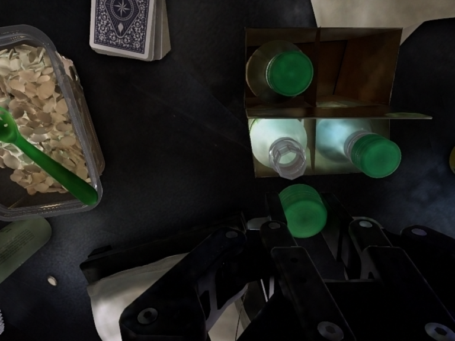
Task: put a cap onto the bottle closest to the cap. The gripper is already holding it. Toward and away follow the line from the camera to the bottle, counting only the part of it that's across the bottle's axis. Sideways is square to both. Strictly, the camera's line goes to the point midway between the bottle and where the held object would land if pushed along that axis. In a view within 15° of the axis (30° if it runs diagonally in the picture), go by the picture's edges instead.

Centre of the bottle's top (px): (291, 165)
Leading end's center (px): (297, 202)
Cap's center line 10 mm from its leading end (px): (300, 211)
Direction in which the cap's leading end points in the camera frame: [0.03, -0.40, 0.92]
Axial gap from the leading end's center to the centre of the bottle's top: 24 mm
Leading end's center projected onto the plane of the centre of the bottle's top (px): (290, 186)
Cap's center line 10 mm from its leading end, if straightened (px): (300, 210)

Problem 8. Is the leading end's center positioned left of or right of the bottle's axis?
Left

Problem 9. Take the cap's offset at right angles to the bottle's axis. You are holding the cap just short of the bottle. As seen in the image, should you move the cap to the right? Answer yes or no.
Yes

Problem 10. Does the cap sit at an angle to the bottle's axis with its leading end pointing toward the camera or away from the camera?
Toward

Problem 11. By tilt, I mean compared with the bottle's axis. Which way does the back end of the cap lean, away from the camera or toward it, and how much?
Away from the camera, 5 degrees.

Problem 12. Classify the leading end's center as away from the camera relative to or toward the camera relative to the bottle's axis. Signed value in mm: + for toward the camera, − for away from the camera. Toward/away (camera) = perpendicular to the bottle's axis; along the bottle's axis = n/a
-13

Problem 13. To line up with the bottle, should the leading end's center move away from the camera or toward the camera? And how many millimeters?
Toward, 13 mm
